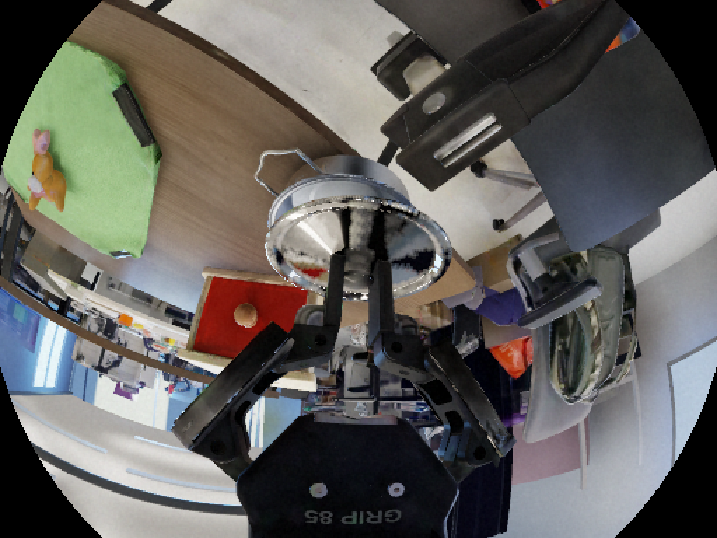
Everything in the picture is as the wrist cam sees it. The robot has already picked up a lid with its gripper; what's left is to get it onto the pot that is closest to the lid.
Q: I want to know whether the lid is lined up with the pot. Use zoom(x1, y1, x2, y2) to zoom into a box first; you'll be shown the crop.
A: zoom(170, 40, 530, 400)
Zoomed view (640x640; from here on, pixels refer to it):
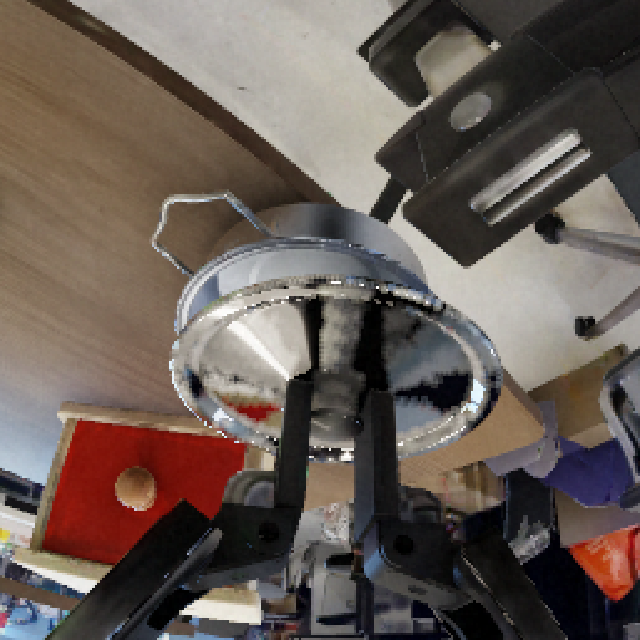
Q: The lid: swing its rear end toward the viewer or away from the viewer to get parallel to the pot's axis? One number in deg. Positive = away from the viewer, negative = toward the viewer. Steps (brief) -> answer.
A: If it were straight, the lid would be seen about 57° from end-on
It's seen about 58° from end-on
Its rear end leans 58 - 57 = 1° away from the viewer, so its leading end points toward the viewer
Answer: -1
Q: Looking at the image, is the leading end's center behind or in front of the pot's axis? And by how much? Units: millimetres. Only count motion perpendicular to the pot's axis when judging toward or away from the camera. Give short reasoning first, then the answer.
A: Leading end at [335, 389], pot at [309, 347]
Gap along the axis ≈ 26.8 mm
Pushed straight on, it lands at [338, 323]
Its miss has a component of 26.5 px toward the viewer
Scale that way ≈ 1.84 px/mm
Offset = 26.5 / 1.84 = 14.4 mm
Answer: In front, 14.4 mm
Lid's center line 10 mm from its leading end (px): [333, 418]
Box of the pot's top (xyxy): [174, 239, 447, 416]
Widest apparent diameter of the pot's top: 275 px
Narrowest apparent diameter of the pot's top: 176 px
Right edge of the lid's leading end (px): [471, 400]
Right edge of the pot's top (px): [444, 359]
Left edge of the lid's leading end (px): [196, 379]
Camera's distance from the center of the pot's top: 16.5 cm
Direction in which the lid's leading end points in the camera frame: [0.05, -0.87, 0.50]
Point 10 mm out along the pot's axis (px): [307, 370]
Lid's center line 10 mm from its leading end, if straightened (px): [333, 418]
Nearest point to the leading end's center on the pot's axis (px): [303, 411]
